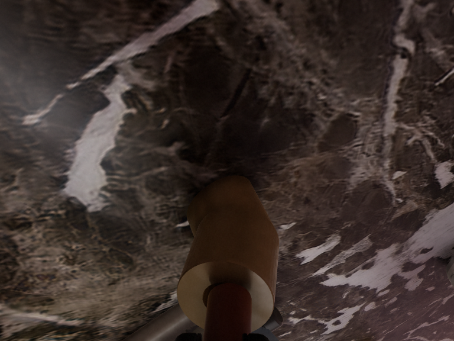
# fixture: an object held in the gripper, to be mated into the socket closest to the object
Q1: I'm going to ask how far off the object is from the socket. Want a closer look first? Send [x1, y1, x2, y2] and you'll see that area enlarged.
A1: [160, 211, 290, 341]
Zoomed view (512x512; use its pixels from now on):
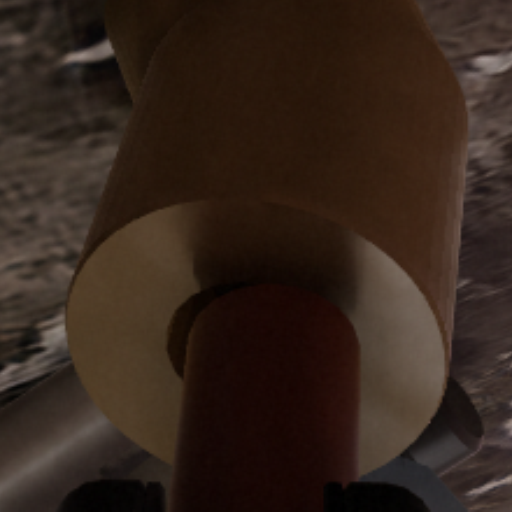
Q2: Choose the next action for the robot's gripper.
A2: Swing the object's rear end 6° left, pivoting on its leading end. Move the object 1.3 mm left and 4.4 mm away from the camera. Then slide it straight in.
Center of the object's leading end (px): (274, 337)
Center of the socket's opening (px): (253, 351)
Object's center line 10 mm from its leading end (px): (267, 447)
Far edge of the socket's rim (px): (239, 414)
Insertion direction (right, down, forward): [0.15, -0.46, 0.87]
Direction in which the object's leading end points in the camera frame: [0.05, -0.48, 0.88]
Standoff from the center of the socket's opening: 2.7 mm
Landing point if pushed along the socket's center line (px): (280, 310)
